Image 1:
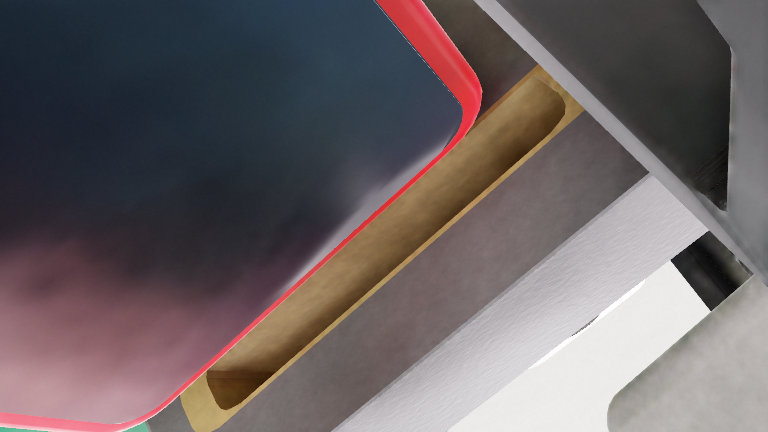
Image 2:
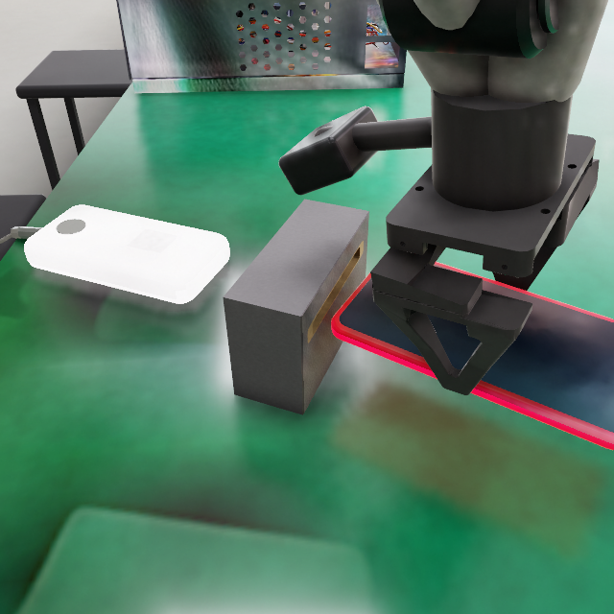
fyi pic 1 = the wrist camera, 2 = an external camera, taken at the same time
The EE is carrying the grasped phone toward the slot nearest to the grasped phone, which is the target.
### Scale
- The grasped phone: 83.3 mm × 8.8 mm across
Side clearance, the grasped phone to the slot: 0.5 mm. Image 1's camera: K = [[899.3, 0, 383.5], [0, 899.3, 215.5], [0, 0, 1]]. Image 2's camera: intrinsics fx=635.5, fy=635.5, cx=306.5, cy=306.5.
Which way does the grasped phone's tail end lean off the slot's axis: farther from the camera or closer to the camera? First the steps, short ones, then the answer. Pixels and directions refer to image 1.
If it were straight, the grasped phone would be seen about 38° from end-on
It's seen about 32° from end-on
Its tail end leans 38 - 32 = 6° closer to the camera, so its leading end points farther from the camera
=> Closer
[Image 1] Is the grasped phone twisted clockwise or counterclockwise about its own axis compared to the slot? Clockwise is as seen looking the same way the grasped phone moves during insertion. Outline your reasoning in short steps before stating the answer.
Across its leading end, its midline runs from (141, 405) to (464, 113)
Matched to the slot, that would run from (133, 388) to (476, 128)
So it's rolled about 6° counterclockwise
=> Counterclockwise
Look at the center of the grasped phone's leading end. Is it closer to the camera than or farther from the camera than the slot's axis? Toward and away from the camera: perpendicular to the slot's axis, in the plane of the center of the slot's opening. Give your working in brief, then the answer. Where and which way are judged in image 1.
Image 1: leading end at (298, 264), slot at (369, 256)
Image 2: leading end at (359, 287), slot at (338, 287)
Let g be the gap along the axis, d the offset away from image 1's camera, and s the offset downward in image 1
s ≈ 3.6 mm
In image 1 it looks 11.2 mm out along the axis: 0.55 g + 0.83 d - 0.02 s = 11.2
In image 2 it looks 12.9 mm out along the axis: 0.97 g + 0.26 d + 0.04 s = 12.9
Solving: g = 11.6 mm, d = 5.9 mm
=> Farther
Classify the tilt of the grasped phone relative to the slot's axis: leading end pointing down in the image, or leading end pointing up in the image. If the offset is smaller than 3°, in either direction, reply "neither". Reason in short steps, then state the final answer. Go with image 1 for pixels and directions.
Leading end at (298, 264)
50 mm back along its center line: (92, 165)
If it were straight, that would be at (42, 217)
The difference has a component of 60.0 px up in the image
At about 8.54 px/mm, that's 60.0 / 8.54 = 7.0 mm
Its tail end leans asin(7.0 / 50) = 8° that way, so its leading end points down in the image
=> Down
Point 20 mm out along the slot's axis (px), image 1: (299, 241)
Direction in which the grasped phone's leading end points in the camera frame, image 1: [0.39, 0.28, 0.88]
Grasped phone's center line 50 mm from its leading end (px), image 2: (435, 315)
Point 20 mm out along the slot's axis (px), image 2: (369, 294)
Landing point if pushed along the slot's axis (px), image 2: (341, 283)
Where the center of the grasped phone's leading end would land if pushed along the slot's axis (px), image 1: (338, 271)
